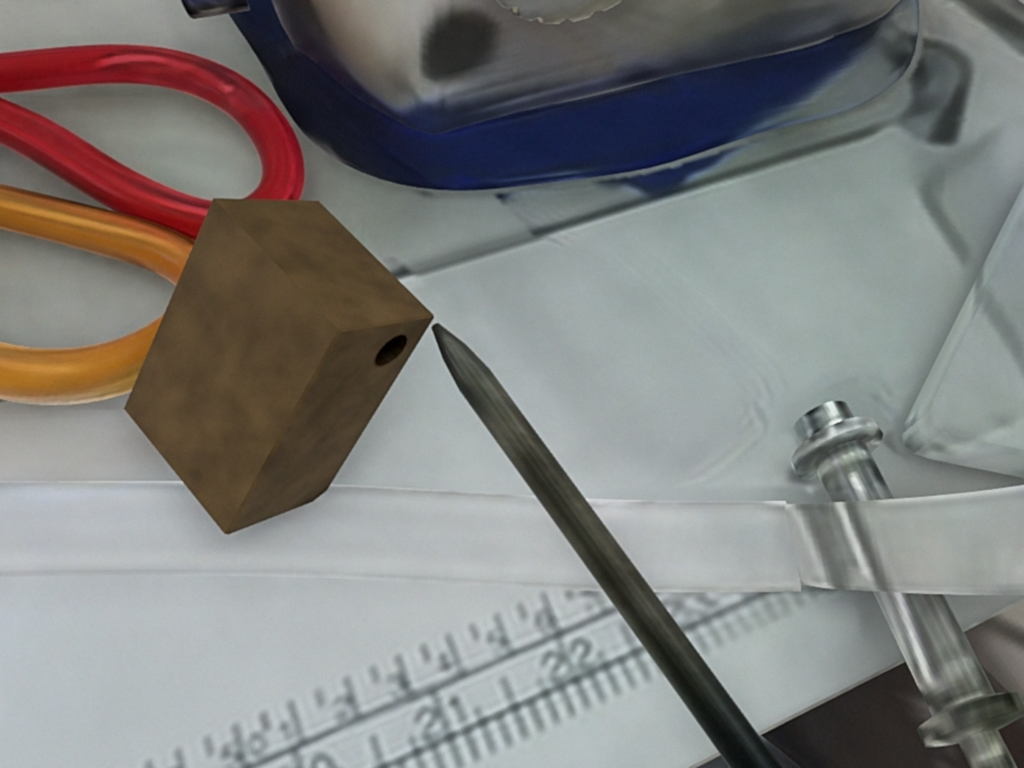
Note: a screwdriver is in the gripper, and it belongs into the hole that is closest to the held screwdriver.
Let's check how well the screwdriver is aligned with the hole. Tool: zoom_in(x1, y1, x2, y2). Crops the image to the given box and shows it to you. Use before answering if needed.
zoom_in(340, 240, 570, 470)
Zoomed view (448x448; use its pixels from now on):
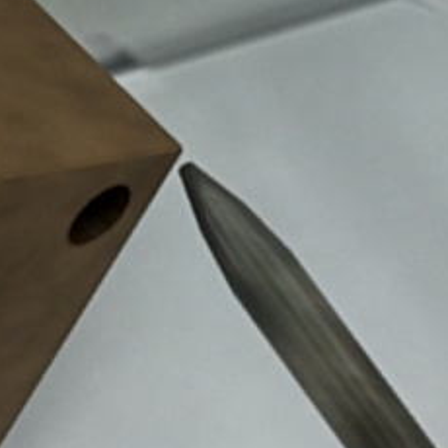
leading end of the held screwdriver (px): (184, 165)
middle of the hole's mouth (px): (100, 215)
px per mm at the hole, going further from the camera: 4.7
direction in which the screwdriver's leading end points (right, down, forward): [-0.57, -0.79, 0.23]
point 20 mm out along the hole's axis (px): (249, 369)
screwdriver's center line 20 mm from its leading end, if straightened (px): (336, 317)
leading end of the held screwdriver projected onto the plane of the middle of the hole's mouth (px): (169, 150)

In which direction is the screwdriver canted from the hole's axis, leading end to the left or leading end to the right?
right

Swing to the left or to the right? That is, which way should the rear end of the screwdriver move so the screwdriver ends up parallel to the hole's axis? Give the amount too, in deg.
right, 9.3°

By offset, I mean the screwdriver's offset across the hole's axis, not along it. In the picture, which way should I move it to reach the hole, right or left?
left

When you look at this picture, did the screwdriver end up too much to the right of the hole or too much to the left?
right

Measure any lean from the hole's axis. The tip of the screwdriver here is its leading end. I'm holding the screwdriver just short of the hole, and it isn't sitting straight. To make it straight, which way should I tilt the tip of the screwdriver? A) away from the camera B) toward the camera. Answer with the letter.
A

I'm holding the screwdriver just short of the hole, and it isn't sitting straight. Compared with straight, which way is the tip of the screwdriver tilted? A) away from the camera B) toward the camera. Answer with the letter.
B
